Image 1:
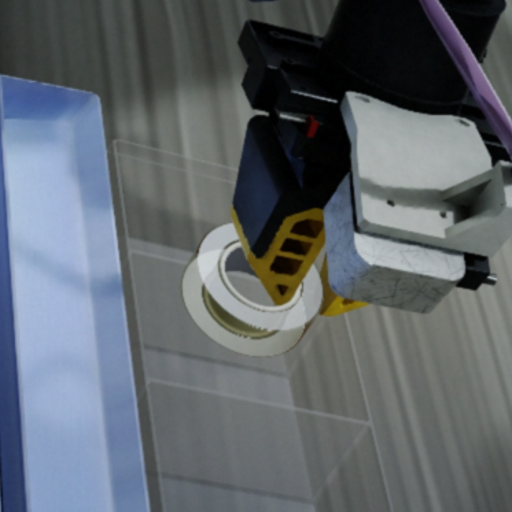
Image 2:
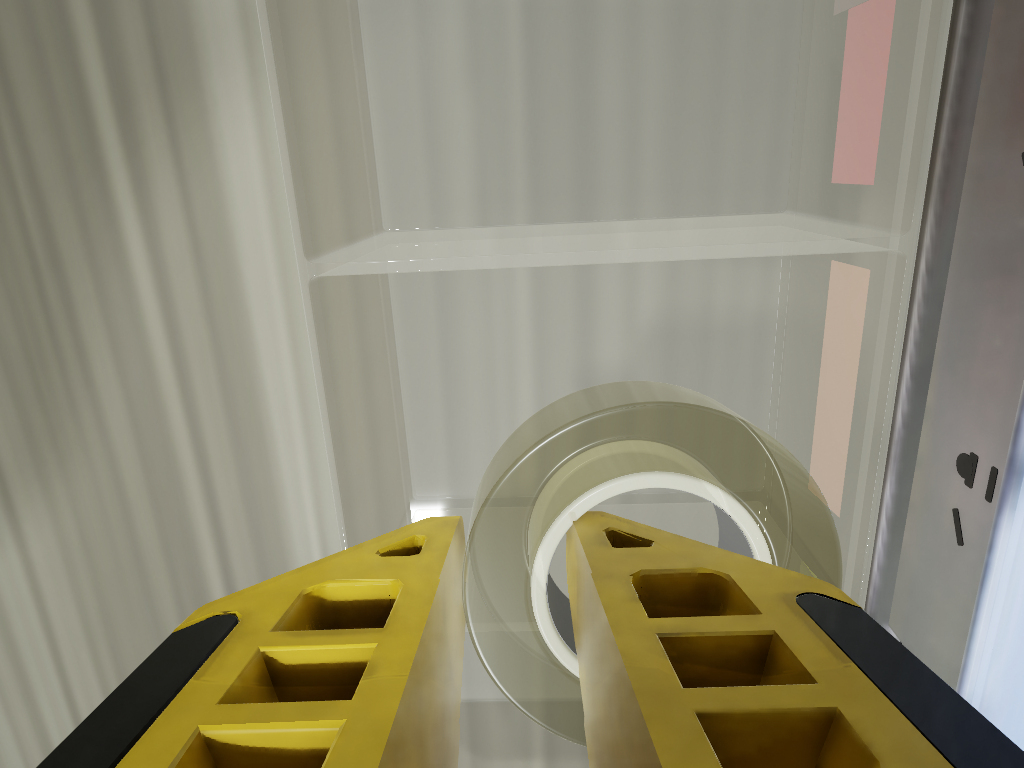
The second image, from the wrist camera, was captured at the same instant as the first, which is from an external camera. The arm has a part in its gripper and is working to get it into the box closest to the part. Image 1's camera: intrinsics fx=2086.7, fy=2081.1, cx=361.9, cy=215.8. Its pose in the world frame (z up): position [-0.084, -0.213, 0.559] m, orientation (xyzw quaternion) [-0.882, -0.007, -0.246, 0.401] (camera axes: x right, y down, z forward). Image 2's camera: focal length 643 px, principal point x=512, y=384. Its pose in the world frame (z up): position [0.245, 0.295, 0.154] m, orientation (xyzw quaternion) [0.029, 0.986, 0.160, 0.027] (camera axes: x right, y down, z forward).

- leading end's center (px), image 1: x=244, y=301
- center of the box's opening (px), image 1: x=249, y=336
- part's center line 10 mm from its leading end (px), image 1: x=253, y=286
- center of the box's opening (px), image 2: x=600, y=460
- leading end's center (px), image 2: x=629, y=538
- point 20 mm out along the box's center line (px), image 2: x=613, y=520
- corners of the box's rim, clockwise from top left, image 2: x=305, y=275, x=909, y=248, x=857, y=619, x=358, y=626
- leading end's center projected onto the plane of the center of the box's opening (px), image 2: x=624, y=515
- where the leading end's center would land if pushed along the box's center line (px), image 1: x=236, y=314

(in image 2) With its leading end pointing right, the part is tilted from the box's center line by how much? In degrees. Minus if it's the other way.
-5

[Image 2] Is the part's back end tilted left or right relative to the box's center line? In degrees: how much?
5 degrees right

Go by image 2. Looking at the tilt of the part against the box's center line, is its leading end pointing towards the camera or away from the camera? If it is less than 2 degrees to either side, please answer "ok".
away

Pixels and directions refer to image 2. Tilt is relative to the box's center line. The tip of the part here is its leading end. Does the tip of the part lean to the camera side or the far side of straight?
It leans to the far side, by 7°.

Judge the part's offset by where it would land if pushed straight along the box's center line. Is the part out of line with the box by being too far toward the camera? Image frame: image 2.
No

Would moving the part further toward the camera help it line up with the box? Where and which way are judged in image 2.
Yes
